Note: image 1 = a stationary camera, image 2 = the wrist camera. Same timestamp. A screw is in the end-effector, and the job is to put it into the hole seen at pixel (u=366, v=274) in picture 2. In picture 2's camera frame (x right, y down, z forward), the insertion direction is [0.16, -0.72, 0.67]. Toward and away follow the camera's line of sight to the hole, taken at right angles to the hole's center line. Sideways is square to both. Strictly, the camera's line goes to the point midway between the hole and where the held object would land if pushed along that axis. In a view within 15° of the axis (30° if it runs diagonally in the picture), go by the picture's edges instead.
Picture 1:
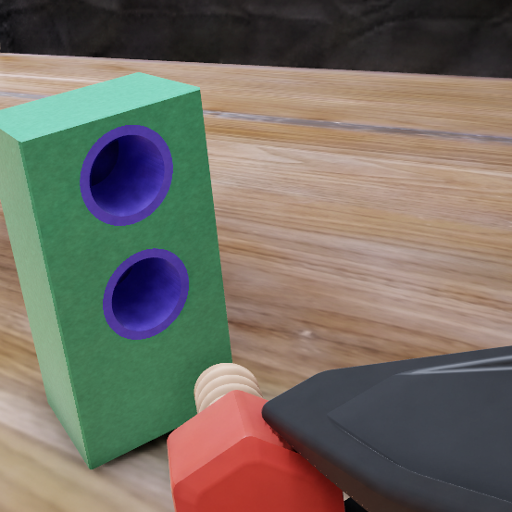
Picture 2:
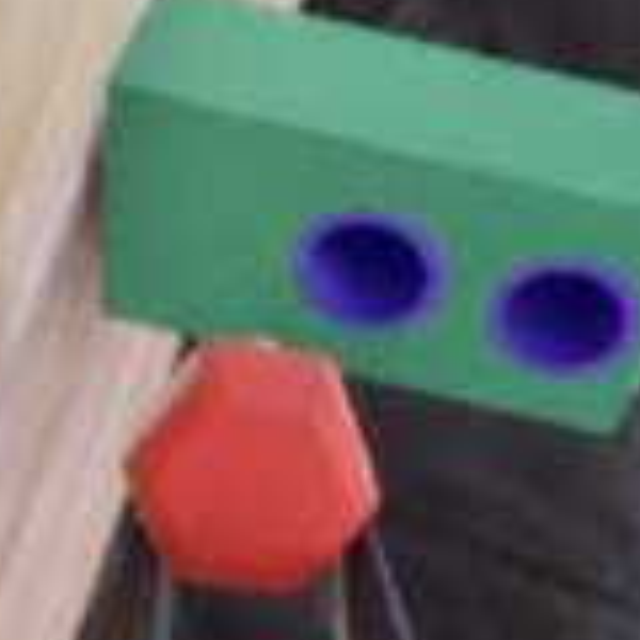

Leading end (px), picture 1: (226, 390)
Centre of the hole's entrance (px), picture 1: (147, 294)
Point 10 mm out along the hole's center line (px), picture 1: (171, 315)
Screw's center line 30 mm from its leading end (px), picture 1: (255, 501)
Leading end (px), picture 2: (247, 381)
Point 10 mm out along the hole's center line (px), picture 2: (355, 321)
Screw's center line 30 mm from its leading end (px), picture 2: (250, 474)
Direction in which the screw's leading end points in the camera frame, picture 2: [-0.08, -0.39, 0.92]
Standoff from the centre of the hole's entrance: 22.2 mm
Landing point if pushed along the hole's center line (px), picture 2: (282, 271)
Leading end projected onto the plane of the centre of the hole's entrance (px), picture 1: (166, 334)
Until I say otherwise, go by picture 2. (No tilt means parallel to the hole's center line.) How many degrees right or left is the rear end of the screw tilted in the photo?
7° right.
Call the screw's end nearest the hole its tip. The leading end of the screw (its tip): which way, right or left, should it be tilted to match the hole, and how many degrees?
Right, 7°
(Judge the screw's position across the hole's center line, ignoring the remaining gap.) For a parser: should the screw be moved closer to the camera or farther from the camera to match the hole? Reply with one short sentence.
It should be moved closer to the camera.
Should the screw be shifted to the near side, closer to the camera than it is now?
Yes
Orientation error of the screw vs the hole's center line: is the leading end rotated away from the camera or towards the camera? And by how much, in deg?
Away, 27°
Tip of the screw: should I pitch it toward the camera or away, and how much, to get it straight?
Toward, 27°
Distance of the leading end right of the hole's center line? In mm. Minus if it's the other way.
-11.1
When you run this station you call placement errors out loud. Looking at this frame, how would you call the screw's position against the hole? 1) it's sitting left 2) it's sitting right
1
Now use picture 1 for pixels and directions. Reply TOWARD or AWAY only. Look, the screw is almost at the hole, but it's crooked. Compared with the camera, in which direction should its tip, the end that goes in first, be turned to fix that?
TOWARD
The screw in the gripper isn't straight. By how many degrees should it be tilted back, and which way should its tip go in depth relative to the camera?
23°, tip toward the camera
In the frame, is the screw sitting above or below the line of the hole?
Below
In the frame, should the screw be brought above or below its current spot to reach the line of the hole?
Above
